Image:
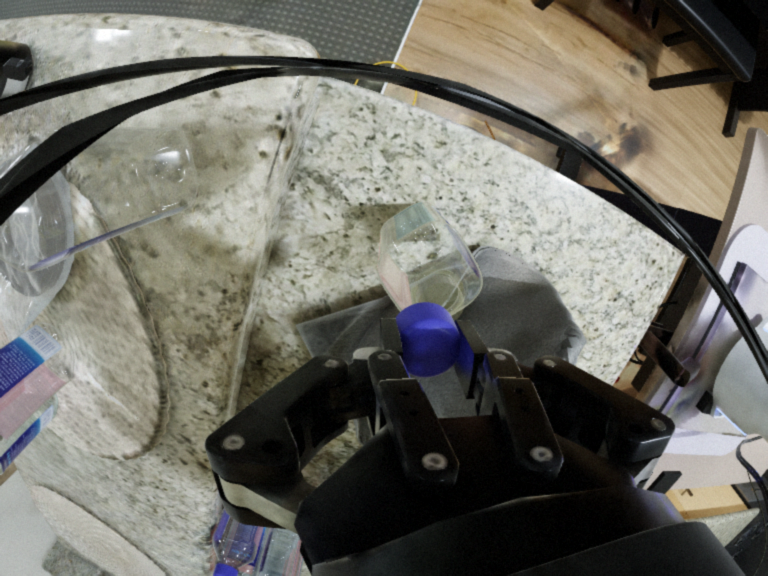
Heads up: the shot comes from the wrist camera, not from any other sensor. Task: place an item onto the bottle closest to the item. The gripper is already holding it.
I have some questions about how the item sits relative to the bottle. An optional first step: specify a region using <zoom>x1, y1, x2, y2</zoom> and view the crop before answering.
<zoom>340, 250, 490, 400</zoom>
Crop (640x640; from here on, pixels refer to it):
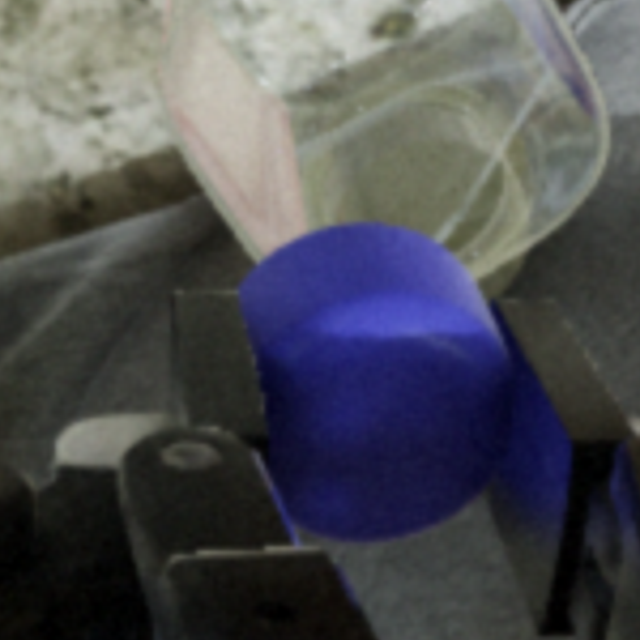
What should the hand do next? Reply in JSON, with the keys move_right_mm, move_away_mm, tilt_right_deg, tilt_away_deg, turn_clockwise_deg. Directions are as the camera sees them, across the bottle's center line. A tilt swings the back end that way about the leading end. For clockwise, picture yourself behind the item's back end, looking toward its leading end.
{"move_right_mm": 12.4, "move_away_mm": -0.7, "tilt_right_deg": -4, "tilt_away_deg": -3, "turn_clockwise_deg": 0}
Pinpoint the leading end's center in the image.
[353, 346]
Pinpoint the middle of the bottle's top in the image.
[432, 234]
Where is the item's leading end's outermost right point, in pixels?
[484, 308]
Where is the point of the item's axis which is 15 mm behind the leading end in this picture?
[375, 415]
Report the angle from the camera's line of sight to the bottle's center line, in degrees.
25
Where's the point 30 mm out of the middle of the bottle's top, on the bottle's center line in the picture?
[467, 343]
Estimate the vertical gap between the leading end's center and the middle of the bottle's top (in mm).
22.7
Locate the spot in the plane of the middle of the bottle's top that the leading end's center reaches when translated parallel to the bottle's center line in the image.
[338, 264]
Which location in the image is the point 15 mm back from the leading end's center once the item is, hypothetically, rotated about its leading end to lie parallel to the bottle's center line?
[364, 412]
